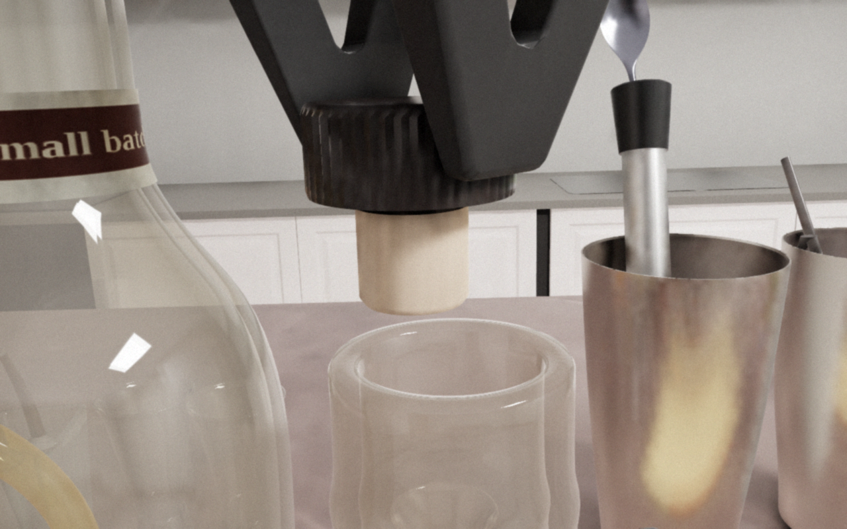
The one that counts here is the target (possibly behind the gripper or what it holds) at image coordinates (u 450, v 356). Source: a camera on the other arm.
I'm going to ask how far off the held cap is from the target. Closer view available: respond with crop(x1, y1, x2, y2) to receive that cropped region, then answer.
crop(190, 0, 660, 470)
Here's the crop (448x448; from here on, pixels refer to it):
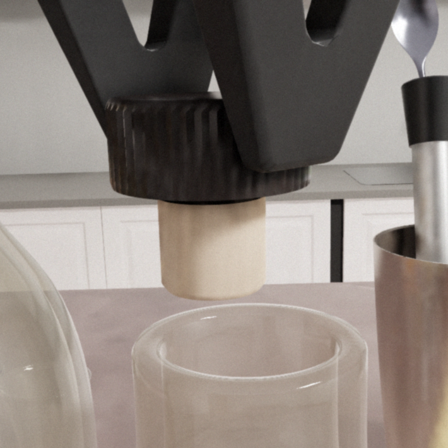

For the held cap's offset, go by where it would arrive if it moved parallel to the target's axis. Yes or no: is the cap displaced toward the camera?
No

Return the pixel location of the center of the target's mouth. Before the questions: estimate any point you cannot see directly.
(248, 339)

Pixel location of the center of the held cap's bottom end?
(214, 285)

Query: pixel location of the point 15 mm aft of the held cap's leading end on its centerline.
(211, 184)

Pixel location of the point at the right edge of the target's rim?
(338, 336)

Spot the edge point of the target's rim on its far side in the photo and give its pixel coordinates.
(245, 310)

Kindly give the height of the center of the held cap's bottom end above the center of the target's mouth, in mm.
3.2

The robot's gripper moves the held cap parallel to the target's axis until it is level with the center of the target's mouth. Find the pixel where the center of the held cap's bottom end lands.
(214, 305)

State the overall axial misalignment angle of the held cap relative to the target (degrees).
1
